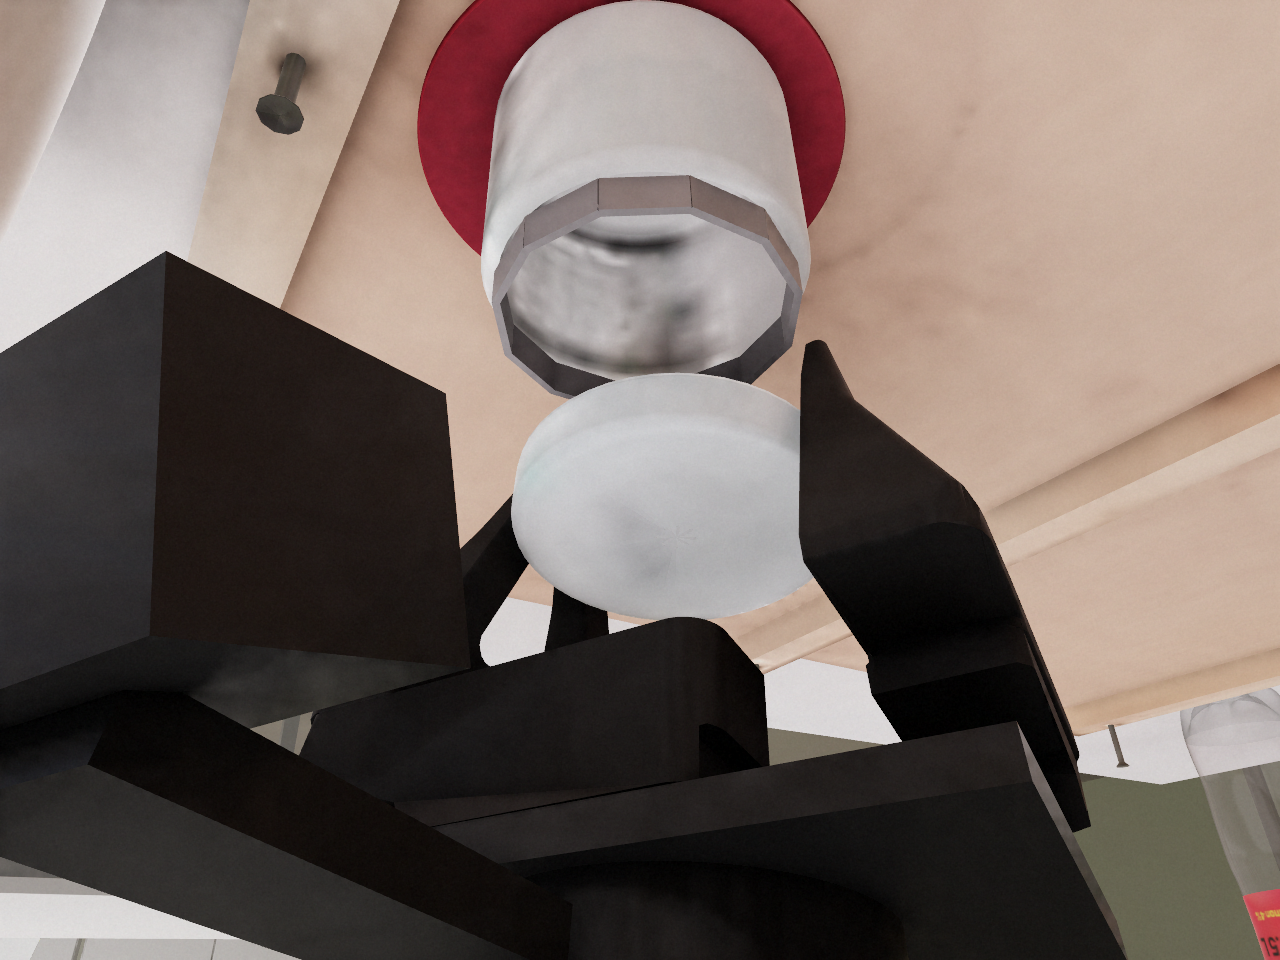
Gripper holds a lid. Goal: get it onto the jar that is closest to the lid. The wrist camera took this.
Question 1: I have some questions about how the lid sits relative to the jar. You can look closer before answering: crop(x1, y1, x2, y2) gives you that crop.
crop(350, 20, 910, 580)
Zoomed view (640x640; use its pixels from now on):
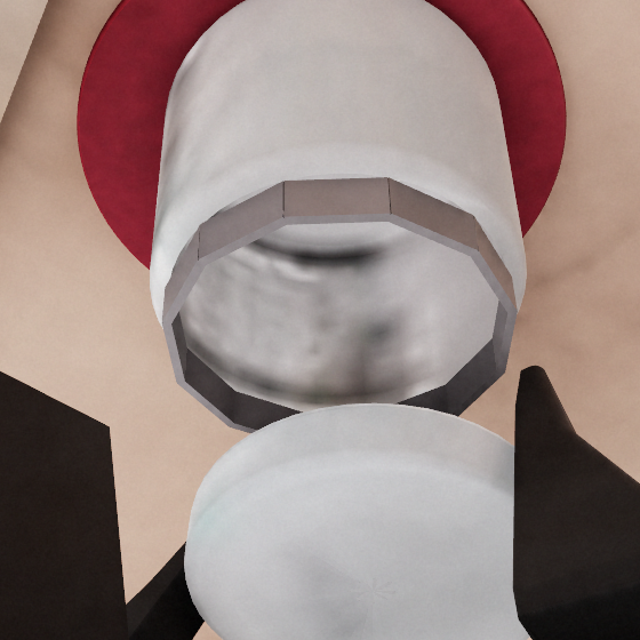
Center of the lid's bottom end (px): (372, 538)
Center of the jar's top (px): (339, 347)
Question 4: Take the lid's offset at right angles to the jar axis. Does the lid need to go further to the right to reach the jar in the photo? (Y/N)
N
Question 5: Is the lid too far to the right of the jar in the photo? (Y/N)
Y
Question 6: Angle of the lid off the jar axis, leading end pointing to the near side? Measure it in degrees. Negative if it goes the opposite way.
-10
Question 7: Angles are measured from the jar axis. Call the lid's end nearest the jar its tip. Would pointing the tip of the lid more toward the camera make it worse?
No
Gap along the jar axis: 19.2 mm
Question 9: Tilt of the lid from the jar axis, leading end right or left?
Right
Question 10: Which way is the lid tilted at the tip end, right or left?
Right
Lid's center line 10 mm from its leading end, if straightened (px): (375, 592)
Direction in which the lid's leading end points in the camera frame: [0.03, -0.76, 0.65]
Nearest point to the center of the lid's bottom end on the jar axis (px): (343, 450)
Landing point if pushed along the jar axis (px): (368, 444)
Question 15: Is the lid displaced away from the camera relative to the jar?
Yes
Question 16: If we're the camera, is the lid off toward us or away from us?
away from us
